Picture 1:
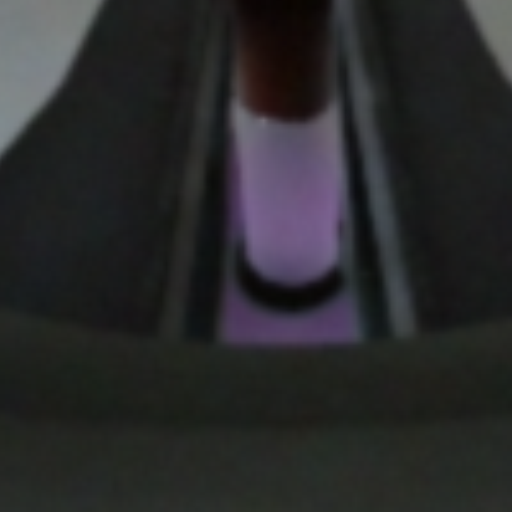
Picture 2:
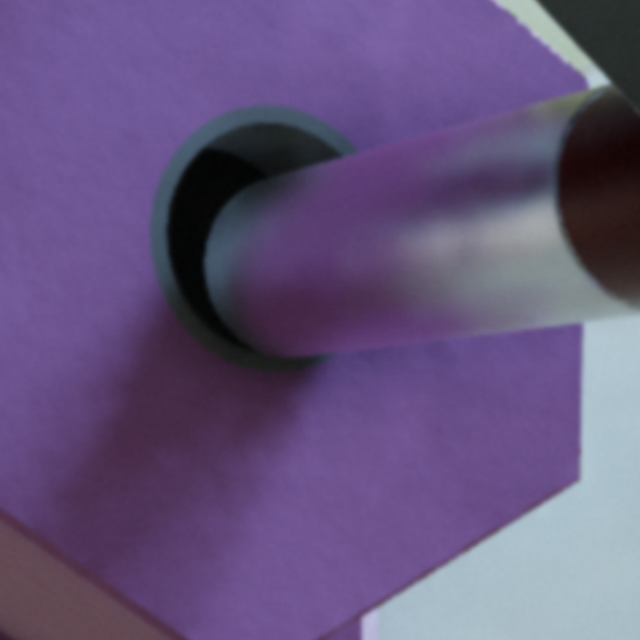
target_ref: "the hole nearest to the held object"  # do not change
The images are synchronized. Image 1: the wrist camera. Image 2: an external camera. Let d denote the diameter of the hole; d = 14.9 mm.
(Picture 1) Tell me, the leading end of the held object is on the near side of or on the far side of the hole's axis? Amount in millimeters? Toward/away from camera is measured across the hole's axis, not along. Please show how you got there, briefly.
Picture 1: leading end at [292, 250], hole at [291, 264]
Picture 2: leading end at [283, 267], hole at [274, 237]
Let g be the gap along the axis, d the offset away from picture 1's camera, and s the offset to the right in picture 1
s ≈ 0.2 mm
In picture 1 it looks 1.9 mm out along the axis: 0.44 g + 0.9 d = 1.9
In picture 2 it looks 2.0 mm across the axis (down is positive): 0.99 d + 0.1 s = 2.0
Solving: g = 0.2 mm, d = 2.0 mm
Final answer: far side, 2.0 mm
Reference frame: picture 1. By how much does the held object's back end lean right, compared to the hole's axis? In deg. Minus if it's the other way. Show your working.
Leading end at [292, 250]
50 mm back along its center line: [285, 34]
If it were straight, that would be at [281, 40]
The difference has a component of 4.7 px right
At about 9.97 px/mm, that's 4.7 / 9.97 = 0.5 mm
Its back end leans asin(0.5 / 50) = 1° that way, so its leading end points left
Final answer: 1
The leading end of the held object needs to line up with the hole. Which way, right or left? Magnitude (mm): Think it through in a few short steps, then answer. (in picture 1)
Leading end at [292, 250], hole at [291, 264]
Gap along the axis ≈ 0.2 mm
Pushed straight in, it lands at [292, 251]
Its miss has a component of 1.9 px right
Scale that way ≈ 7.78 px/mm
Offset = 1.9 / 7.78 = 0.2 mm
Final answer: left, 0.2 mm
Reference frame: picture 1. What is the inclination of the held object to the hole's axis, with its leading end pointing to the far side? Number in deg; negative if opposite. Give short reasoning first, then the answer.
Leading end at [292, 250]
50 mm back along its center line: [285, 34]
If it were straight, that would be at [281, 40]
The difference has a component of 6.3 px to the far side
At about 7.45 px/mm, that's 6.3 / 7.45 = 0.8 mm
Its back end leans asin(0.8 / 50) = 1° that way, so its leading end points to the near side
Final answer: -1
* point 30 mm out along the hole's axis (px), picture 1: [285, 155]
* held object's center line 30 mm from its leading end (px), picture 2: [531, 218]
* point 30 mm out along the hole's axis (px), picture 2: [520, 171]
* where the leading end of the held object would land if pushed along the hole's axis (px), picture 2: [281, 267]
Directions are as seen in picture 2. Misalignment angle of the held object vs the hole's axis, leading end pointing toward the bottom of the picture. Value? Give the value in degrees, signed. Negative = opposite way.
-1
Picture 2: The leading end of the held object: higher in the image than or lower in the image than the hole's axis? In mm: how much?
lower, 2.0 mm
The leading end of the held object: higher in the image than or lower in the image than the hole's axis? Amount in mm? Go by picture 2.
lower, 2.0 mm
